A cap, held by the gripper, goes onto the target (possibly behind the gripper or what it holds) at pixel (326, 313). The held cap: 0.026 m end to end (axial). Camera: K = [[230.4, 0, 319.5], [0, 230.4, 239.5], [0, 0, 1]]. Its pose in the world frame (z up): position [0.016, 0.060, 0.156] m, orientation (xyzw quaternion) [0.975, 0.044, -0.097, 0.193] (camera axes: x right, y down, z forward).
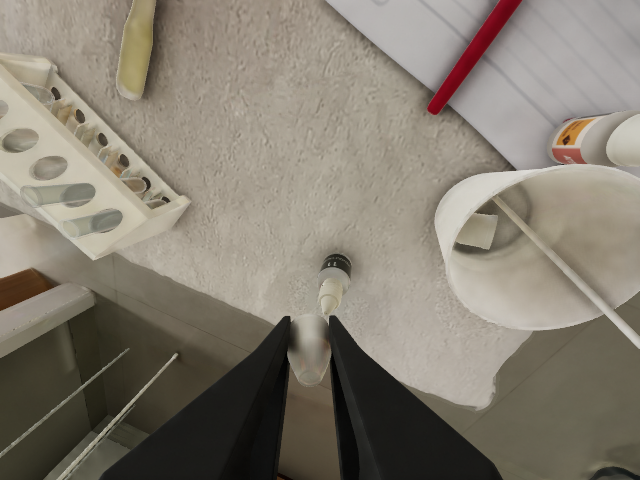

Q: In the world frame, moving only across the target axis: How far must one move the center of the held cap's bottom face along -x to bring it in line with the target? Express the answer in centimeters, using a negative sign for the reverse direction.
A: -0.56

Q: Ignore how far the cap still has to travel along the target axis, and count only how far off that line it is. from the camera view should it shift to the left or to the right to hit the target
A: to the right

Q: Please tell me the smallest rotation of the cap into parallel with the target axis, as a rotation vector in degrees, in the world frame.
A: [1, -15, 0]

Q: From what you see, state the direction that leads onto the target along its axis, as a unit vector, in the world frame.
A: [0.00, 0.00, -1.00]

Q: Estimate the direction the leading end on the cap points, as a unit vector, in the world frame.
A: [-0.27, -0.02, -0.96]

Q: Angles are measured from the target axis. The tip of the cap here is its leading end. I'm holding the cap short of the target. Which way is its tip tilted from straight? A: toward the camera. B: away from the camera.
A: B

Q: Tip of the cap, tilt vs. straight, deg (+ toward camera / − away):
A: -4°

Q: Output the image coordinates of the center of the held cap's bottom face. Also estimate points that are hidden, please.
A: [308, 329]

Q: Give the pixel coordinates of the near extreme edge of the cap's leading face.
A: [313, 313]

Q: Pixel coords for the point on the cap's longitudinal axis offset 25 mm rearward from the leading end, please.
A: [310, 377]

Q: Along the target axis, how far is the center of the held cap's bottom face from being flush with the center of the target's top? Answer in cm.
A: 1.57 cm

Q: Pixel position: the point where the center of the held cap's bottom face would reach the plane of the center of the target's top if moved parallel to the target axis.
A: [316, 308]
